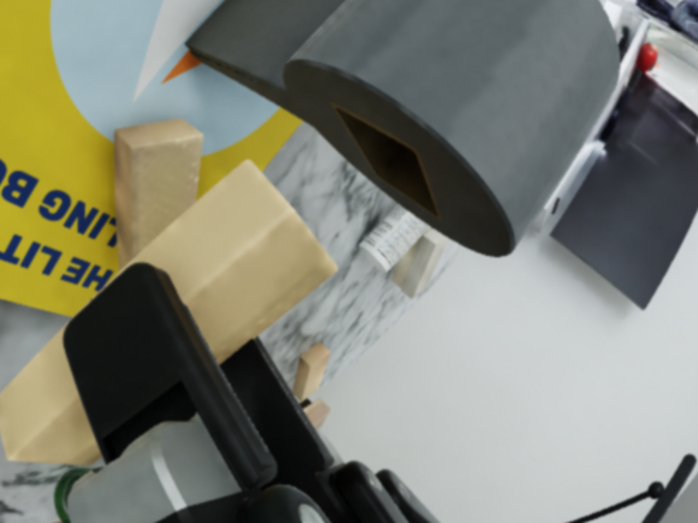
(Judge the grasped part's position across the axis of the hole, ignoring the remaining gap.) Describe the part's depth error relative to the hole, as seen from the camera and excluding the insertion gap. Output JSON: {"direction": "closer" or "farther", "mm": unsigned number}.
{"direction": "closer", "mm": 6}
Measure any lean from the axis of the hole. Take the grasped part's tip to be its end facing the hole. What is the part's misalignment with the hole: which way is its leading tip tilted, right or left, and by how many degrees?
Right, 11 degrees
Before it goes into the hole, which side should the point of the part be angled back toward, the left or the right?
It should be angled back toward the left.
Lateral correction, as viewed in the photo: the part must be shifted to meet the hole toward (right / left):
Right
